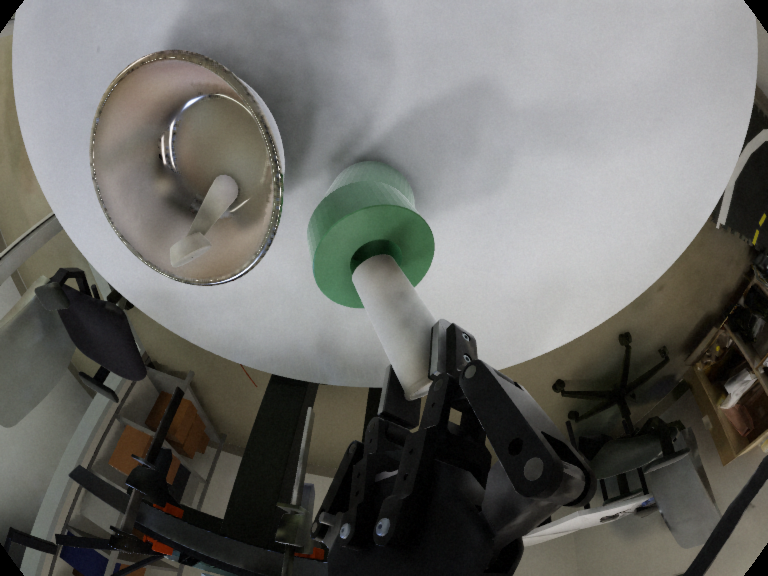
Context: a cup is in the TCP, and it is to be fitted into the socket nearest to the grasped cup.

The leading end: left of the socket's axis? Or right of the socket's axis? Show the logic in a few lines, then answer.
Leading end at x=373, y=270, socket at x=376, y=262
Gap along the axis ≈ 6.2 mm
Pushed straight in, it lands at x=370, y=264
Its miss has a component of 6.2 px left
Scale that way ≈ 1.61 px/mm
Offset = 6.2 / 1.61 = 3.9 mm
Answer: left
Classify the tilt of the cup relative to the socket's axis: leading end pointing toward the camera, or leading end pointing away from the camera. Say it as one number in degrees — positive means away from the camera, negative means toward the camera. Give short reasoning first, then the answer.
Leading end at x=373, y=270
50 mm back along its center line: x=412, y=339
If it were straight, that would be at x=400, y=330
The difference has a component of 16.6 px away from the camera
At about 1.13 px/mm, that's 16.6 / 1.13 = 14.7 mm
Its rear end leans asin(14.7 / 50) = 17° that way, so its leading end points toward the camera
Answer: -17
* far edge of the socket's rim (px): x=384, y=280
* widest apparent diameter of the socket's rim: 54 px
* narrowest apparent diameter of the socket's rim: 42 px
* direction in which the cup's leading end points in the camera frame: [-0.44, -0.77, 0.47]
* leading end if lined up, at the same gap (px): x=379, y=268
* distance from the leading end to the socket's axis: 3.9 mm
